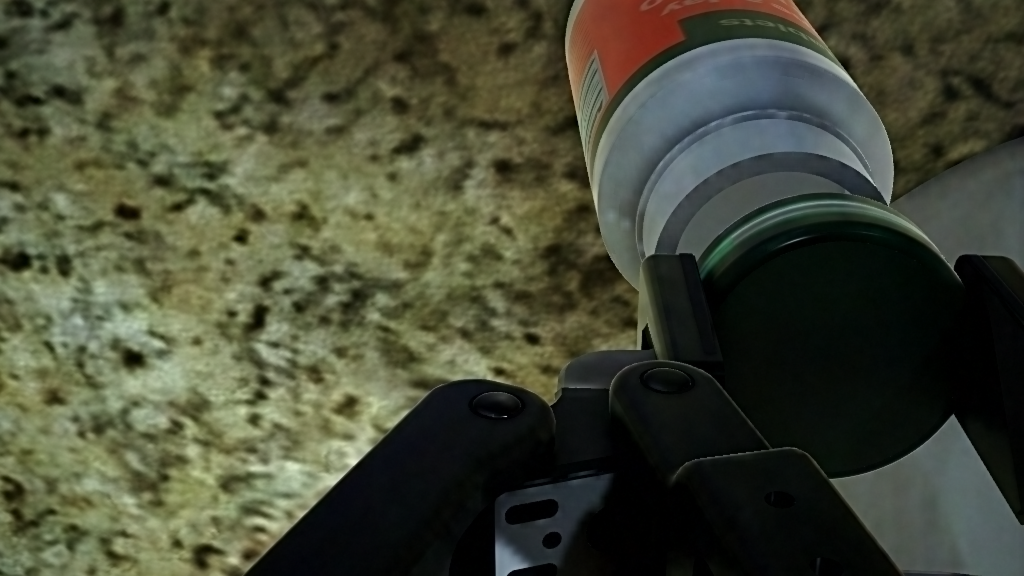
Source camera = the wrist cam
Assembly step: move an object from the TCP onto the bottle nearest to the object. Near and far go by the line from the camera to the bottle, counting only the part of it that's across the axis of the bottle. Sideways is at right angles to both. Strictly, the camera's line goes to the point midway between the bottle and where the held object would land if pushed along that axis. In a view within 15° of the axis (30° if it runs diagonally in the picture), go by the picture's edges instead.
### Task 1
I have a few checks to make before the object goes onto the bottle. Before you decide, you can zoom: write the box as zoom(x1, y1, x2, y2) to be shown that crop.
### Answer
zoom(524, 40, 1024, 540)
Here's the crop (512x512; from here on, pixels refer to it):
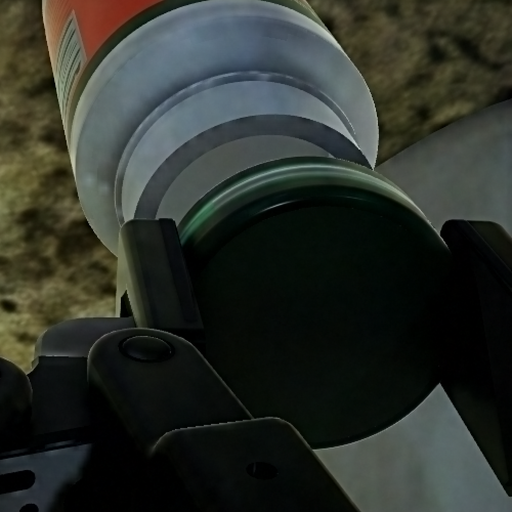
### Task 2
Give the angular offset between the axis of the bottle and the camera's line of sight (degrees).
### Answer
34°
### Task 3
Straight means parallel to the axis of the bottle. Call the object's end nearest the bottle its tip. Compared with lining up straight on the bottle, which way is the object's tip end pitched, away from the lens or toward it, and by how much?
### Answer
Away from the lens, 10°
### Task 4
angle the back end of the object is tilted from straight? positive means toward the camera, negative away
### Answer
+10°
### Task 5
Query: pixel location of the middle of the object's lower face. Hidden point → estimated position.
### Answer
(295, 285)
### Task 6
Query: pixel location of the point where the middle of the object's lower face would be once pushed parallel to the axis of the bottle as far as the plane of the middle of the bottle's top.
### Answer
(276, 244)
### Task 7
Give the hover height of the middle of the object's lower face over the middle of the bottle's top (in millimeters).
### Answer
12 mm
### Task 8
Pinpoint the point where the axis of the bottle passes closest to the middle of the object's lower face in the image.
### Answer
(274, 268)
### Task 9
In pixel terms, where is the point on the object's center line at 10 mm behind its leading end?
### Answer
(309, 316)
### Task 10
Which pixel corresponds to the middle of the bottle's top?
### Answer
(255, 227)
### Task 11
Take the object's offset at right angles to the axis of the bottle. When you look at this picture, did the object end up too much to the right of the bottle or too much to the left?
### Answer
right
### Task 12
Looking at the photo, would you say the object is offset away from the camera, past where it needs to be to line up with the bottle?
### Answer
Yes
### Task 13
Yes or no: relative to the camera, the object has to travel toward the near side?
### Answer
Yes
